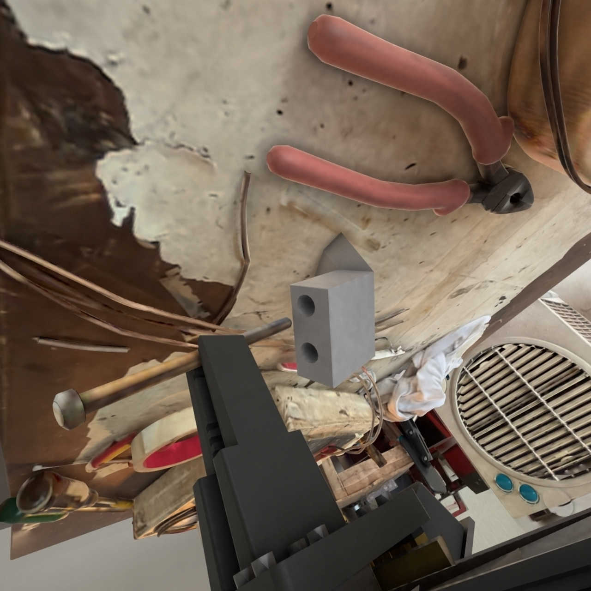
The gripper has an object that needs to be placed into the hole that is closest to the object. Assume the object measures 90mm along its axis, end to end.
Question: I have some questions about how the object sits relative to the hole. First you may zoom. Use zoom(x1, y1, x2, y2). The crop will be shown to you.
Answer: zoom(230, 250, 350, 370)
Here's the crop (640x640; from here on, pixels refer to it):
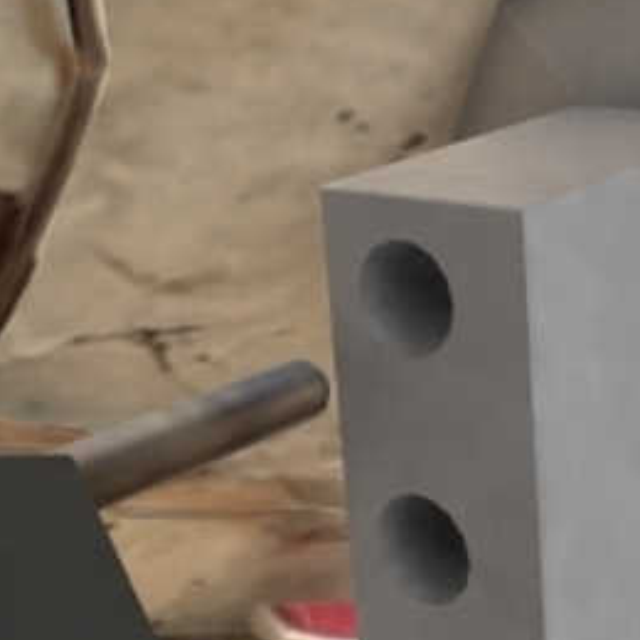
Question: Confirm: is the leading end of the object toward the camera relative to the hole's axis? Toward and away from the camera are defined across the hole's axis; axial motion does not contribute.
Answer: no
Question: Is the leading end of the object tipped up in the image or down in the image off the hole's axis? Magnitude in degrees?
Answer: 1 degree down
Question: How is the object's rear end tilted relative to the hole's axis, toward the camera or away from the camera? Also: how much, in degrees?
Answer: 6 degrees toward
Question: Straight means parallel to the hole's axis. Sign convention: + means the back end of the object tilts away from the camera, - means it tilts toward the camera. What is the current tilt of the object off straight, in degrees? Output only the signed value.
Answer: -6
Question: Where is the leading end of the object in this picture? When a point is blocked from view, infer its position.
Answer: (311, 387)
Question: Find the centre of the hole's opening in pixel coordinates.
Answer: (404, 299)
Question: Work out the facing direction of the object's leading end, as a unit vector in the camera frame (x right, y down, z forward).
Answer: [0.59, -0.17, 0.79]
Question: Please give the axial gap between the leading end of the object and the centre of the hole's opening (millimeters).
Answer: 8
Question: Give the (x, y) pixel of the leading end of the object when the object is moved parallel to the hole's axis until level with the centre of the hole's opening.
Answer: (367, 362)
